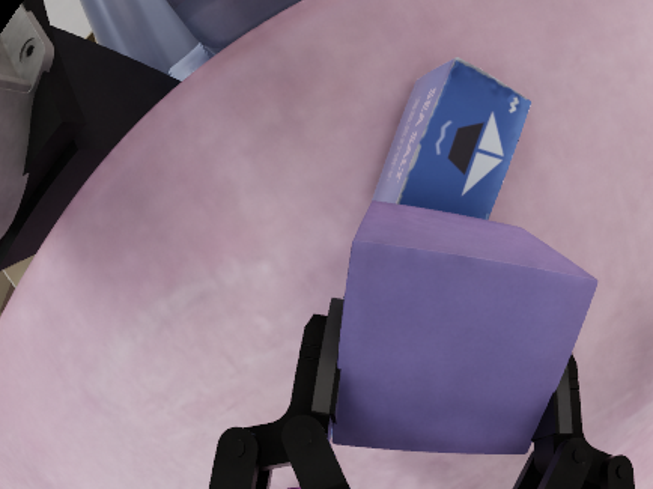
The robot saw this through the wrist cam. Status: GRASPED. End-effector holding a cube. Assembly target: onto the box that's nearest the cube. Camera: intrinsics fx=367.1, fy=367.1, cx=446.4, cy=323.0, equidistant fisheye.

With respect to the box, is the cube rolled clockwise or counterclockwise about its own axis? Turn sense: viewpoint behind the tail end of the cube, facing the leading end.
Counterclockwise
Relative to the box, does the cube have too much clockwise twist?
No.
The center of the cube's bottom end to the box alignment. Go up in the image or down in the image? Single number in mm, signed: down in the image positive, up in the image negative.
-1.9
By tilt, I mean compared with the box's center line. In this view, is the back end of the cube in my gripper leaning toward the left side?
Yes
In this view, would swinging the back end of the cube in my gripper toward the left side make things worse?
Yes
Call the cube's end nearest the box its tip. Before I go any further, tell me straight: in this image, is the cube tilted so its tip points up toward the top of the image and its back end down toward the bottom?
Yes
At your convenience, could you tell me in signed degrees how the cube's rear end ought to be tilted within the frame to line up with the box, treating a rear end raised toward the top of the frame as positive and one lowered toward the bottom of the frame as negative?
+2.2°
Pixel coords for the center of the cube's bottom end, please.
(432, 285)
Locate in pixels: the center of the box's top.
(420, 276)
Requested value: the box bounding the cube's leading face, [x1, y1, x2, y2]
[350, 197, 522, 358]
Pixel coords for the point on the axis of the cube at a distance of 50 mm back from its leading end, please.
(446, 339)
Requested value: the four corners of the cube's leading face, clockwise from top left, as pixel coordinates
(369, 197), (522, 227), (483, 358), (350, 341)
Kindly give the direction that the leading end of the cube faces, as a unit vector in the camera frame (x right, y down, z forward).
[-0.13, -0.45, 0.88]
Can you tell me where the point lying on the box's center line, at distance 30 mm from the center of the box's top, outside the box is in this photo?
(434, 297)
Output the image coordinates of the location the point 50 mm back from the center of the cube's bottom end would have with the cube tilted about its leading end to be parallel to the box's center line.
(466, 332)
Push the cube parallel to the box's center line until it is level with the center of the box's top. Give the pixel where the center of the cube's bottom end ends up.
(427, 279)
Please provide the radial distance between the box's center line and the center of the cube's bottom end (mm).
4.1 mm
